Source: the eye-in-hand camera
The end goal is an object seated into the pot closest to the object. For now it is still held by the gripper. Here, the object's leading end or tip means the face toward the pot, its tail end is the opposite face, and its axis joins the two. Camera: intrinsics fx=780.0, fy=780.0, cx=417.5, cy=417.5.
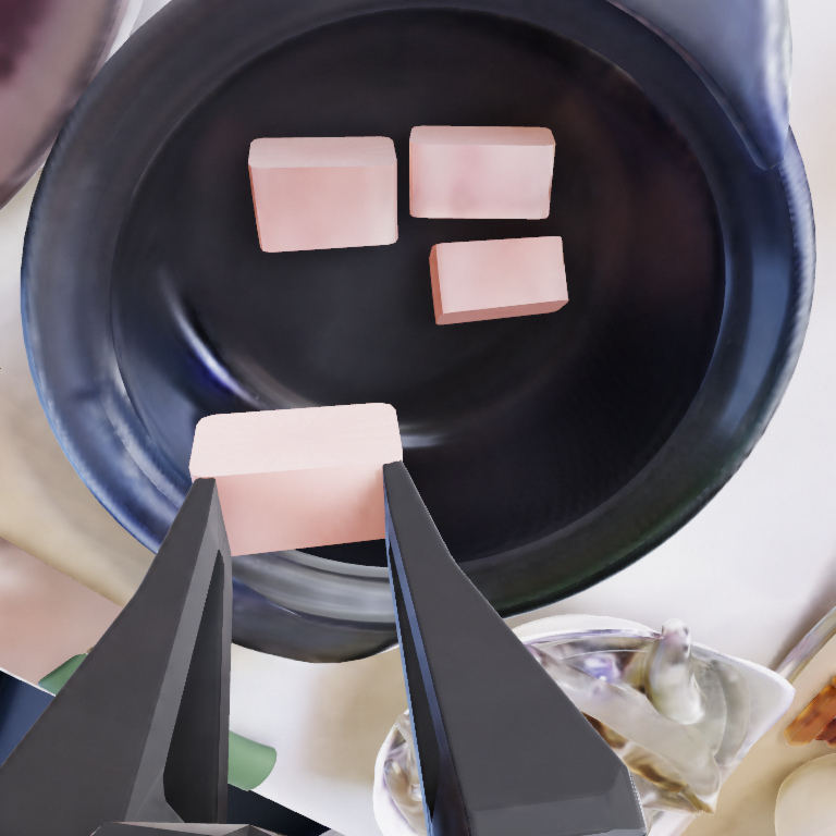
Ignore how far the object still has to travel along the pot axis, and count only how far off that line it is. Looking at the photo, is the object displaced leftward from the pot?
Yes
